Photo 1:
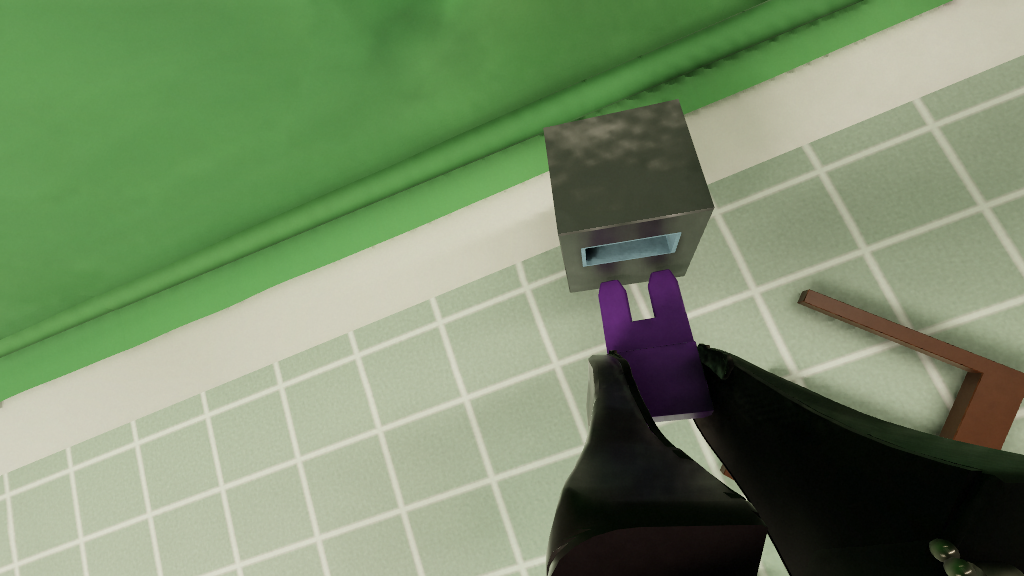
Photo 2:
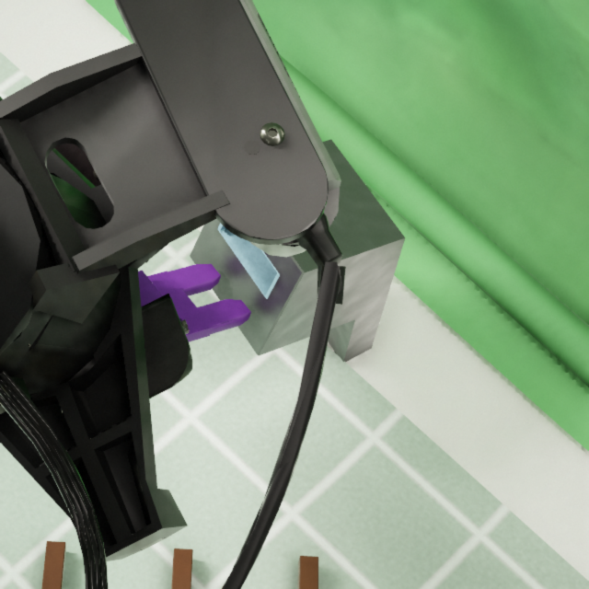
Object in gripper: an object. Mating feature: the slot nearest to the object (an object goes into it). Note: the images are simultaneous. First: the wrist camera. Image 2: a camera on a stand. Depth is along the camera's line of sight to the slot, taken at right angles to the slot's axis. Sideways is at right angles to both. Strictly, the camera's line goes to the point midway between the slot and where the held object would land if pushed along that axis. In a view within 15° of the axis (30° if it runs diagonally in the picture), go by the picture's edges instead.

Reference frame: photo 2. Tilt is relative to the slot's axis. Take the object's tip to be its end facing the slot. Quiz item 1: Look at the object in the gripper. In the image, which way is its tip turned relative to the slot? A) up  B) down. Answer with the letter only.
B
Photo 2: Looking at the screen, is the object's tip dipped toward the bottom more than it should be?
Yes
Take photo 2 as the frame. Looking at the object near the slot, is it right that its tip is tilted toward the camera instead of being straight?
No
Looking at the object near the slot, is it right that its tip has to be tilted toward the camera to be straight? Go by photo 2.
Yes
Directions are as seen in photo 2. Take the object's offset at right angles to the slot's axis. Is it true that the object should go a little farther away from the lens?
No
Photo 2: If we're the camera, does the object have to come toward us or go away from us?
toward us
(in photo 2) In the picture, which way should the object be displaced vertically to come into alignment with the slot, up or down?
Up
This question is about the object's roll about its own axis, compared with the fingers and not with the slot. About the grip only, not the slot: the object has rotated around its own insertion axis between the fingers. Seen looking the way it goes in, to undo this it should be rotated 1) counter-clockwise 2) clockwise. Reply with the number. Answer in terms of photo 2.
2
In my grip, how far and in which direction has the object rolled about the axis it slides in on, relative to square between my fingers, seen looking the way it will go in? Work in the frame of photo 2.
21° counterclockwise
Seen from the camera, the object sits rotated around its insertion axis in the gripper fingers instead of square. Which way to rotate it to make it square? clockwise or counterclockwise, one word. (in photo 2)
clockwise
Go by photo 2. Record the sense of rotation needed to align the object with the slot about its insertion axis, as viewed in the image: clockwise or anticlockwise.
clockwise
